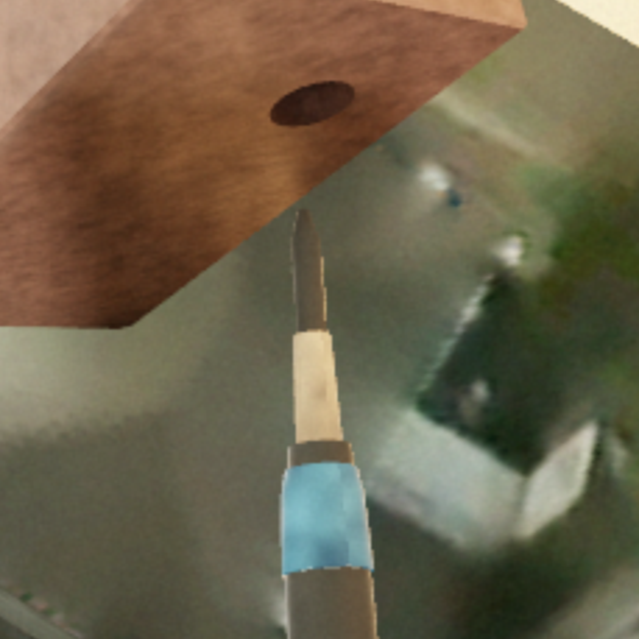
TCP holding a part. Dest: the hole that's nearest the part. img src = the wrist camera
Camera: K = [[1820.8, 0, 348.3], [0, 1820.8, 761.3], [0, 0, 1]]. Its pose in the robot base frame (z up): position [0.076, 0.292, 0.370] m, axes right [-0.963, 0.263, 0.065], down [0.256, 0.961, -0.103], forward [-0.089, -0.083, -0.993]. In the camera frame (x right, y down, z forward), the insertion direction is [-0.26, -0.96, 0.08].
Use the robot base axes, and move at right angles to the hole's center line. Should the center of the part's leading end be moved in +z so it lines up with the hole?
No
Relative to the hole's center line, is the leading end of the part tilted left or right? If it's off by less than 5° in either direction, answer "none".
Right
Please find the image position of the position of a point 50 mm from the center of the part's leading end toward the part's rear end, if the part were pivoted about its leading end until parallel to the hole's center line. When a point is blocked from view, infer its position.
(409, 589)
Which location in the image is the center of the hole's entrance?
(312, 104)
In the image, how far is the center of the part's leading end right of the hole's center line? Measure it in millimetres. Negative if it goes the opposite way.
-4.7
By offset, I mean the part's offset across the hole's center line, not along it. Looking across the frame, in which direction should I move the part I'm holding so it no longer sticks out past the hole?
To the right.
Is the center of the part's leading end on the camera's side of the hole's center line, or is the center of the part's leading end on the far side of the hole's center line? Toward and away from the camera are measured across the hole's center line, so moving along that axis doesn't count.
Camera's side
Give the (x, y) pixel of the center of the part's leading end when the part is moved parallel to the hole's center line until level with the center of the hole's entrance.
(270, 91)
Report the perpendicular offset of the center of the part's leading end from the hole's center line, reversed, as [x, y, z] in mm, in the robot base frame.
[-5.8, 0.0, -6.5]
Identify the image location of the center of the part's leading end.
(303, 210)
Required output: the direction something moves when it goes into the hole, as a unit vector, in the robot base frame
[0.00, -1.00, 0.00]
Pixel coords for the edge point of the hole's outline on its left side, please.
(269, 117)
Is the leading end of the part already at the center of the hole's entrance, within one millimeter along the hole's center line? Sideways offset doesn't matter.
No
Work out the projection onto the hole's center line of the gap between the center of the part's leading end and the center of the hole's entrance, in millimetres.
16.2 mm
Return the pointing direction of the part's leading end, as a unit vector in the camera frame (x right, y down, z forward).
[-0.07, -1.00, 0.05]
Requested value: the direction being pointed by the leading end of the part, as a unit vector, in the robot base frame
[-0.20, -0.98, 0.05]
